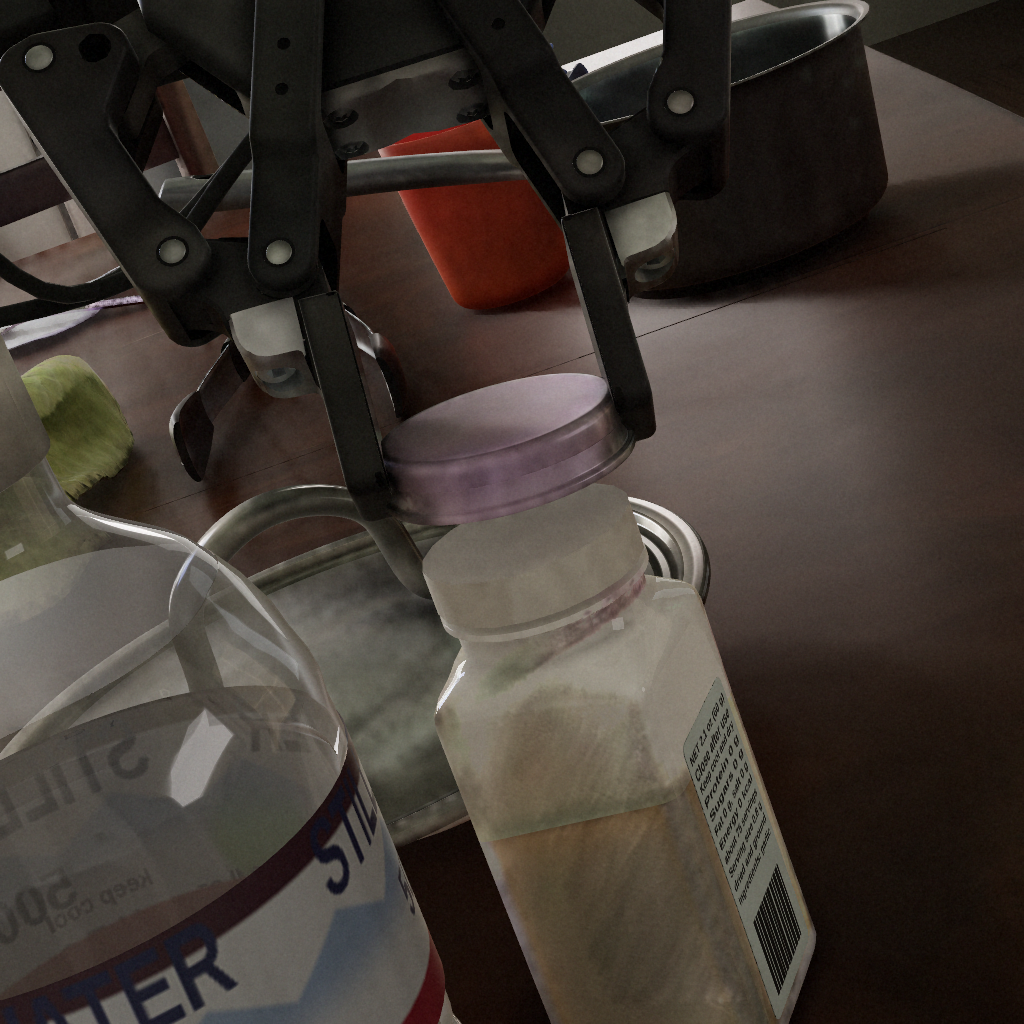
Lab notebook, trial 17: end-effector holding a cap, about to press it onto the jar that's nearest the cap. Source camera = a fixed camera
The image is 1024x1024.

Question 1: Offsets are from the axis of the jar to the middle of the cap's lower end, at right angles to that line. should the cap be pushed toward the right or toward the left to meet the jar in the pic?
toward the left

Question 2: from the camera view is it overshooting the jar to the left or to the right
to the right

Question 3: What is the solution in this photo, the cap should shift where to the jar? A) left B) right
A

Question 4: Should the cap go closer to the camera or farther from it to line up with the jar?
Farther

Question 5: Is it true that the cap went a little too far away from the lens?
No

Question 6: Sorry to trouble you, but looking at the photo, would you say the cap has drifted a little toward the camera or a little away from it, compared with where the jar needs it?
toward

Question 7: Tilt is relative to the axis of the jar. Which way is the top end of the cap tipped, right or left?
It's tipped right.

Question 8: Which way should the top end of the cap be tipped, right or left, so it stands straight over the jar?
It should be tipped left.
